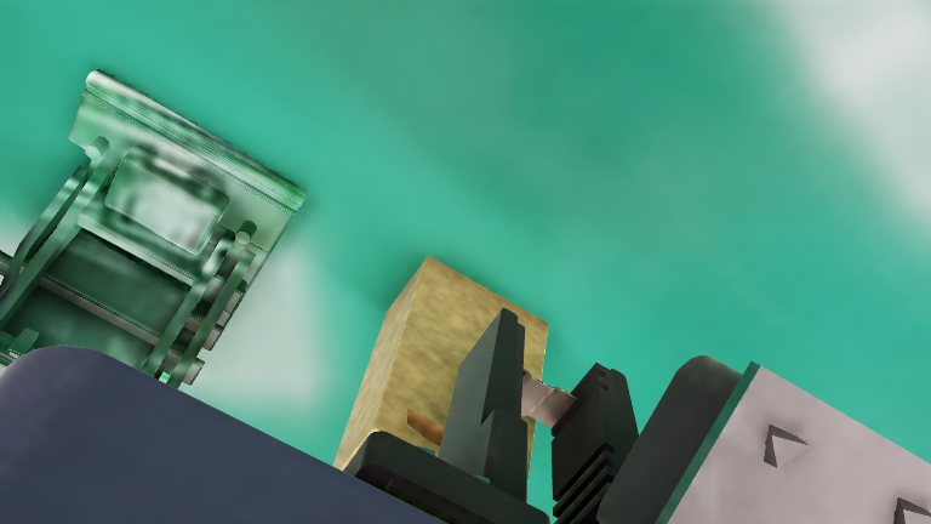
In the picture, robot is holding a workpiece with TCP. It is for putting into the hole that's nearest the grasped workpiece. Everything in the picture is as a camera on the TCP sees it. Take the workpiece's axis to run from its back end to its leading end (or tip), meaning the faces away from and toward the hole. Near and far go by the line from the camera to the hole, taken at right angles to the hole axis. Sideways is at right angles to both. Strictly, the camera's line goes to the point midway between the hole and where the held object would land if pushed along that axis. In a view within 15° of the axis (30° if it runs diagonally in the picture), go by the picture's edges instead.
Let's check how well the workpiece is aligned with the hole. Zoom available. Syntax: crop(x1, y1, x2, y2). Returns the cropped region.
crop(340, 274, 590, 524)
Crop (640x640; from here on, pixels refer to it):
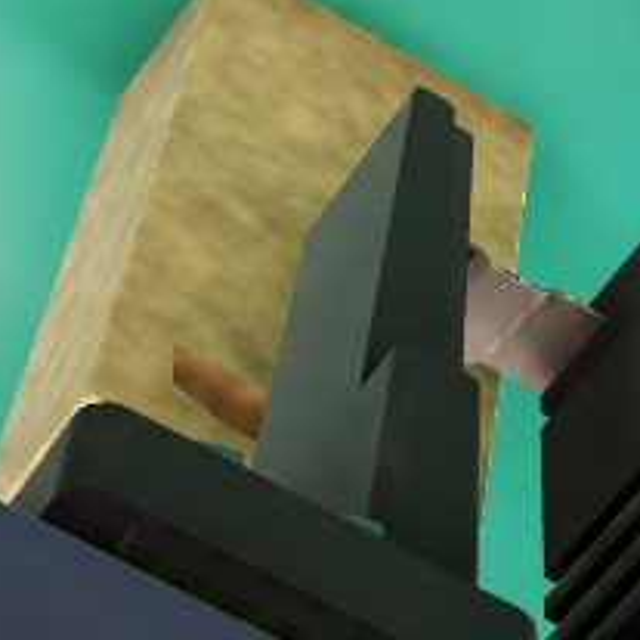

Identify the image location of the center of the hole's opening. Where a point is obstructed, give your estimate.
(271, 421)

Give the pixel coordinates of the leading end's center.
(455, 342)

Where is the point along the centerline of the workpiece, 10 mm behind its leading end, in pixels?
(524, 270)

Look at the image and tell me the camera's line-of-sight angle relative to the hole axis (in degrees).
45°

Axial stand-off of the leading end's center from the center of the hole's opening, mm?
17.7 mm

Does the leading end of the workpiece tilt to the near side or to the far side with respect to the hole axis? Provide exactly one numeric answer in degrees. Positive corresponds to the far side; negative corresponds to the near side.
0

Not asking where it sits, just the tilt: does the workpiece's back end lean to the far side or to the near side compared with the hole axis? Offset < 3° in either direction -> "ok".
ok

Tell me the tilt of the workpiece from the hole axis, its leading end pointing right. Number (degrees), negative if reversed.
0
